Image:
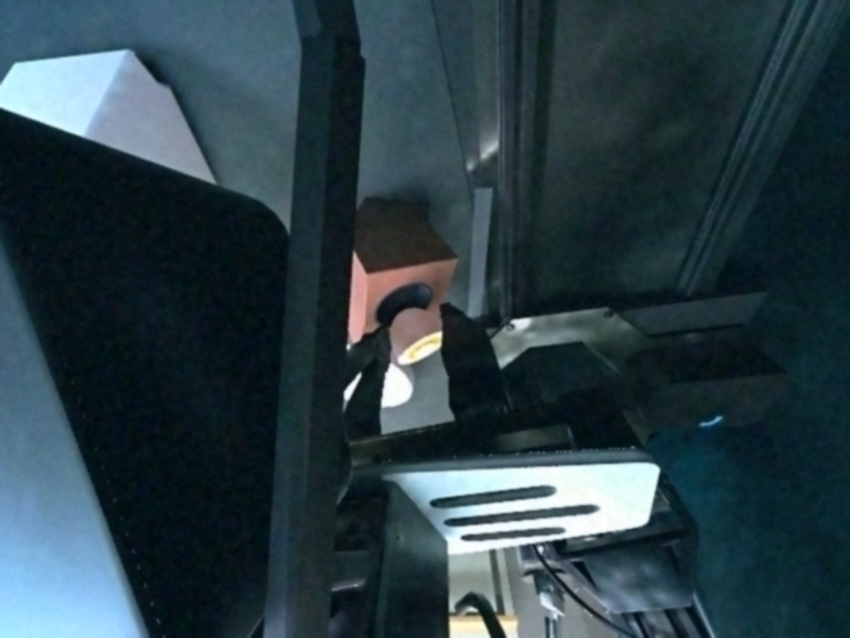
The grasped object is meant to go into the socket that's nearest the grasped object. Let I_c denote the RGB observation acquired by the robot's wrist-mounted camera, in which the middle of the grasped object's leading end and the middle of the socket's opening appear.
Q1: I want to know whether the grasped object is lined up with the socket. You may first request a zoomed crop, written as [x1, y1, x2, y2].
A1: [350, 230, 490, 370]
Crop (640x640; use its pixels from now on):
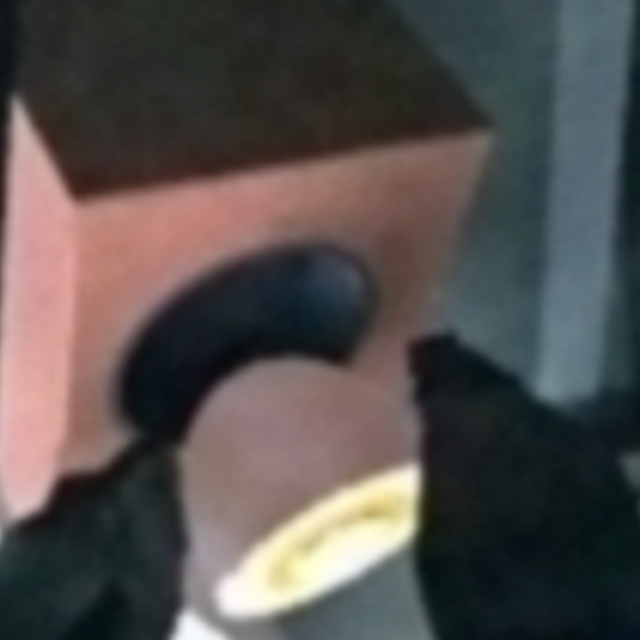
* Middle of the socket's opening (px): (247, 353)
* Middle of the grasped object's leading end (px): (242, 380)
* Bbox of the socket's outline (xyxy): [119, 251, 366, 444]
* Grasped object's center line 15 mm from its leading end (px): (290, 462)
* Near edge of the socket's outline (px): (204, 279)
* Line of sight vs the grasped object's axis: 64.8°
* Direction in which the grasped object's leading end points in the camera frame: [-0.48, -0.79, 0.37]
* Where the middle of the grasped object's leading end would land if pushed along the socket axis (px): (239, 376)
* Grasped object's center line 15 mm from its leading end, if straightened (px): (286, 456)
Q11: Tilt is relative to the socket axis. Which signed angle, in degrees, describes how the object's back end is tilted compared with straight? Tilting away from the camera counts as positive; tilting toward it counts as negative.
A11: +8.7°
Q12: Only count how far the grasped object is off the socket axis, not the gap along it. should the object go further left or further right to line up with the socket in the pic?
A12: further right
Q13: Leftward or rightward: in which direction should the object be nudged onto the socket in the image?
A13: Rightward
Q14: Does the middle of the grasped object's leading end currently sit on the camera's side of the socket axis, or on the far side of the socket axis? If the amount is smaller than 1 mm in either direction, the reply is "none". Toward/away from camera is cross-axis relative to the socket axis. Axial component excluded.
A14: Far side
